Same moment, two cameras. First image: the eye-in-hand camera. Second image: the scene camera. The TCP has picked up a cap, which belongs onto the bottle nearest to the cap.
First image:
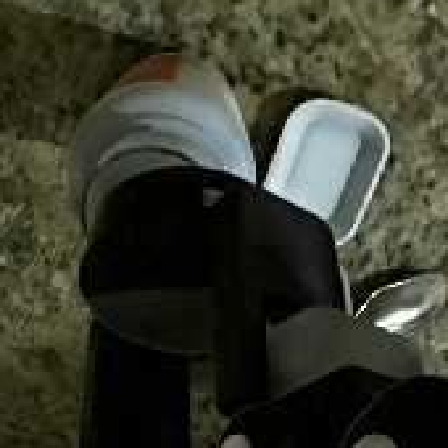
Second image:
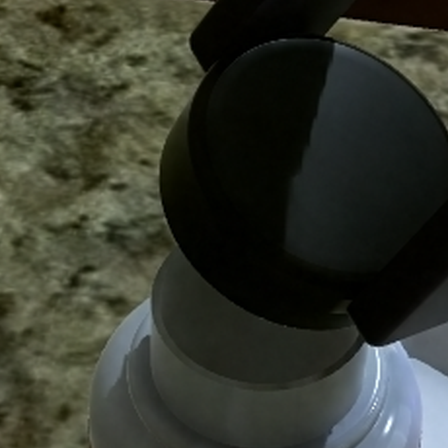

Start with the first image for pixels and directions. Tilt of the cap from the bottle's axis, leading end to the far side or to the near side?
near side

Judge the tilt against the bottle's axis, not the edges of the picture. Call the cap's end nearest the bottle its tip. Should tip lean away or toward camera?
away

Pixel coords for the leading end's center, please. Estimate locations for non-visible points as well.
(190, 242)

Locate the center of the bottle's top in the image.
(151, 215)

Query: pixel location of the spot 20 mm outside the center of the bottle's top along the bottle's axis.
(141, 257)

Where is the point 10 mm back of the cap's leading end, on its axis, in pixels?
(187, 281)

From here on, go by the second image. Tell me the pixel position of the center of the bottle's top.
(261, 301)

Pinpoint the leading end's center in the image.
(292, 204)

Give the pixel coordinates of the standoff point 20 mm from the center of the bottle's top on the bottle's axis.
(267, 207)

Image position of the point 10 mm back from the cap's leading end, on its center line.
(319, 168)

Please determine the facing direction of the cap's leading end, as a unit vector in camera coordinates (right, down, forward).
[-0.33, 0.47, 0.82]

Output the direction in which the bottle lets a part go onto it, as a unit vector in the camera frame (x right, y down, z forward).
[-0.01, 0.66, 0.75]

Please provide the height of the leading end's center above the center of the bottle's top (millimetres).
11.9 mm

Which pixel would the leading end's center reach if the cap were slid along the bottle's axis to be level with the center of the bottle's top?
(288, 258)

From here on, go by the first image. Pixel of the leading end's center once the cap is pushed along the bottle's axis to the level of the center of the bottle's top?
(191, 219)

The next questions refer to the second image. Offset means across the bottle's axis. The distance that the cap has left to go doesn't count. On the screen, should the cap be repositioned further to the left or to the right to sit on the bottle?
It should be repositioned further to the left.
